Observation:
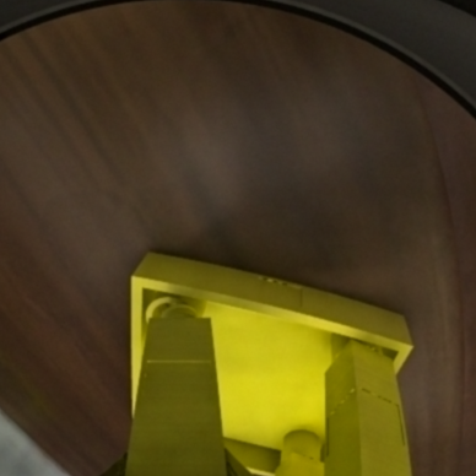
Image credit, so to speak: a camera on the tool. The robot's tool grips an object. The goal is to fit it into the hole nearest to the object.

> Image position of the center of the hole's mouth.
[172, 320]

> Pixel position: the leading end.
[180, 319]

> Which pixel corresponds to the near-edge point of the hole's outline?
[178, 304]

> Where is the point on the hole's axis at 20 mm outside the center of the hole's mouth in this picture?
[162, 341]

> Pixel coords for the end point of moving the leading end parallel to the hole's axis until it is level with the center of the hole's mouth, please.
[183, 313]

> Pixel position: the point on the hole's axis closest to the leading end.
[169, 326]

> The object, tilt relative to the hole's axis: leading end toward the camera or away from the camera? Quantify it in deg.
12 deg away

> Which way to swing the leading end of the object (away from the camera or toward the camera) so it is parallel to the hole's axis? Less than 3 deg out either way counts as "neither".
Toward

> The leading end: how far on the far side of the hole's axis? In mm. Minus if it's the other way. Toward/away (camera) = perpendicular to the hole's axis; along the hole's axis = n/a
-8

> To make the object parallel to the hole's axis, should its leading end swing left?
No

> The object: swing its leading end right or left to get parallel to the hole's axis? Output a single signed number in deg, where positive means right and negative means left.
10

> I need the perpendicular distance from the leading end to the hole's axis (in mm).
9

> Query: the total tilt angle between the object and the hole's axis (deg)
16
